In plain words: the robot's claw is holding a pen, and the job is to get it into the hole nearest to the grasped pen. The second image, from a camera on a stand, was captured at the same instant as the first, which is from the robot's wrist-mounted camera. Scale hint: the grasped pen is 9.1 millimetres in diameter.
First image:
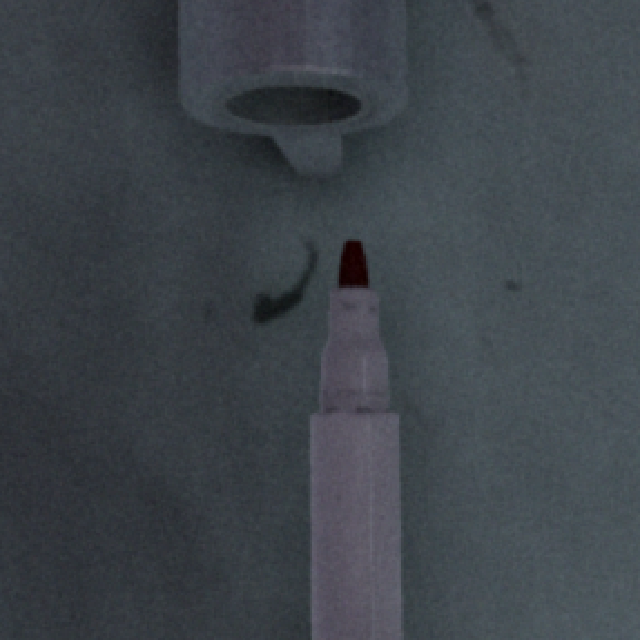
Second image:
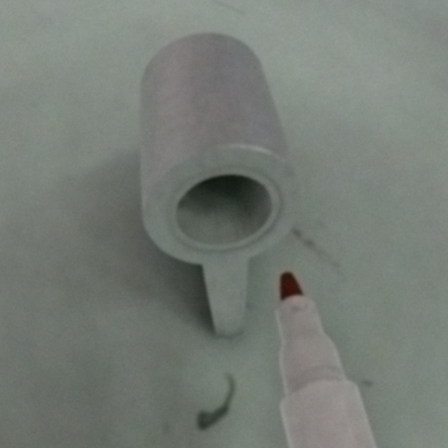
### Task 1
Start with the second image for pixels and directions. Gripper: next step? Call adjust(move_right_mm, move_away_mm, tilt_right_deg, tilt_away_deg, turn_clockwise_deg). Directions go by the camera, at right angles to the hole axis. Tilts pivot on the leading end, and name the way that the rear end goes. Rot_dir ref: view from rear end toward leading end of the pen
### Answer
adjust(-6.4, 1.0, 1, 0, 0)
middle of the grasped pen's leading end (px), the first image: [353, 240]
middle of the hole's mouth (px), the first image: [294, 106]
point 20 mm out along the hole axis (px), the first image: [297, 291]
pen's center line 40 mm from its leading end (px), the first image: [357, 627]
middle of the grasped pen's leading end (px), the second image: [286, 274]
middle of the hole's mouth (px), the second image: [224, 211]
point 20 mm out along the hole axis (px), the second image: [246, 320]
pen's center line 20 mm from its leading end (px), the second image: [322, 412]
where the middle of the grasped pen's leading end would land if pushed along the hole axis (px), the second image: [265, 197]
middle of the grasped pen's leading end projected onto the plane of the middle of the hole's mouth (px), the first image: [350, 99]
